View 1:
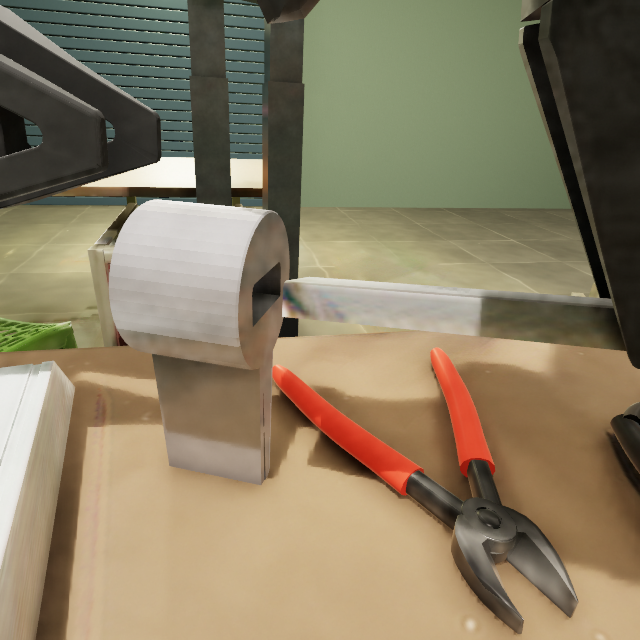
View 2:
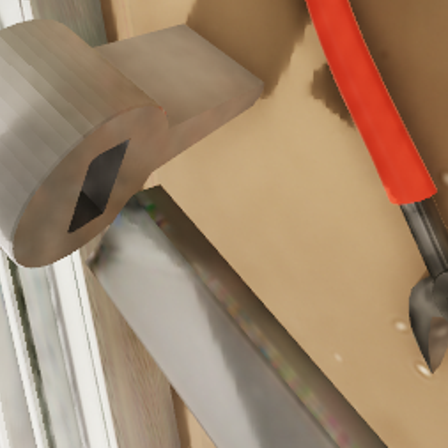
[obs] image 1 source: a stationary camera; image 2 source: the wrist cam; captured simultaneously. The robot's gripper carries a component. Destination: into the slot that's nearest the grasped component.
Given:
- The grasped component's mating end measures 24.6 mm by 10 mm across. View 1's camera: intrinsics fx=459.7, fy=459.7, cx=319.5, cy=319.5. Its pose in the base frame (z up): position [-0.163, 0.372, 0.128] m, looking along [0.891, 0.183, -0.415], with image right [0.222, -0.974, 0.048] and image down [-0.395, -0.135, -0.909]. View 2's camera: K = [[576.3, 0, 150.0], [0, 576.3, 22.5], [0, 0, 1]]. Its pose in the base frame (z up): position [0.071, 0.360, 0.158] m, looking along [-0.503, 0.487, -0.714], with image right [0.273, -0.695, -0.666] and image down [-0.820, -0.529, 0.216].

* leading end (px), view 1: (297, 295)
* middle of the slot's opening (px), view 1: (267, 291)
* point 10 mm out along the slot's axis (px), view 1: (298, 295)
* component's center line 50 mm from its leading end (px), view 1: (469, 309)
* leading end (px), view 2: (120, 224)
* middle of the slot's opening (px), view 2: (97, 188)
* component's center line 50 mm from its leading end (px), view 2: (278, 426)
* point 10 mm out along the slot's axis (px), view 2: (125, 216)
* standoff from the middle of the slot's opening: 10.0 mm
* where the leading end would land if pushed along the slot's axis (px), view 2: (93, 195)
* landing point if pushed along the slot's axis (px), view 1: (265, 290)
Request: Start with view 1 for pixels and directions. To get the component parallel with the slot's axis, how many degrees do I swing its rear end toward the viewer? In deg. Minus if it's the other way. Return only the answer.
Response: -5
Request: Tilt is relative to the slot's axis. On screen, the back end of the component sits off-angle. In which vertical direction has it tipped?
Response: Up
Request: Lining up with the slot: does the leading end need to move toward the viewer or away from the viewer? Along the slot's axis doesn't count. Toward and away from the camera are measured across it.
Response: away
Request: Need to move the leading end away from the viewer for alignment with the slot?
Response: yes
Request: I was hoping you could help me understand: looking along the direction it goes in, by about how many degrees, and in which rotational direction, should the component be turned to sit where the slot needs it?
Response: 14° counterclockwise
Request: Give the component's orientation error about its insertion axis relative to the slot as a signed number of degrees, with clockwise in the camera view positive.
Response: 14°
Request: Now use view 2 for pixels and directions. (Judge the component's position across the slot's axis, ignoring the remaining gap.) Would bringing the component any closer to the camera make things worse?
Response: No
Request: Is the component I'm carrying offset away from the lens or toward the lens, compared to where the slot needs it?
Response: It's offset away from the lens.
